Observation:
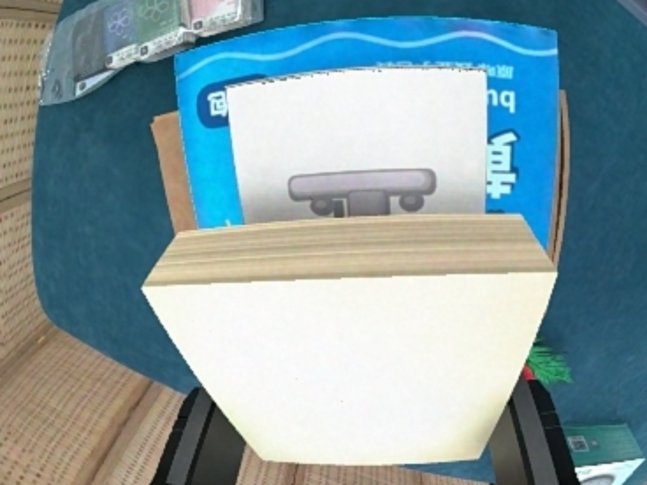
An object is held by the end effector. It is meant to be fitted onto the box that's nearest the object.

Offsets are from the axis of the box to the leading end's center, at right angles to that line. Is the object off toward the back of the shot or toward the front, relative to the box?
Toward the back

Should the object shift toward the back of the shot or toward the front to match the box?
Toward the front

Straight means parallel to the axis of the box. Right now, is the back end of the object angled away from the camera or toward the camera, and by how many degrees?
Away from the camera, 13 degrees

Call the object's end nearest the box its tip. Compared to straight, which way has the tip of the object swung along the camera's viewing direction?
Toward the camera

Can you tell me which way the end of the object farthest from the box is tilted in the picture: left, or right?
Right

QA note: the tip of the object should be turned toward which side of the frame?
Right

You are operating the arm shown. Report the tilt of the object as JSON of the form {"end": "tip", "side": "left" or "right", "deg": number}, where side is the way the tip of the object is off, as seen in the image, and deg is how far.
{"end": "tip", "side": "left", "deg": 2}
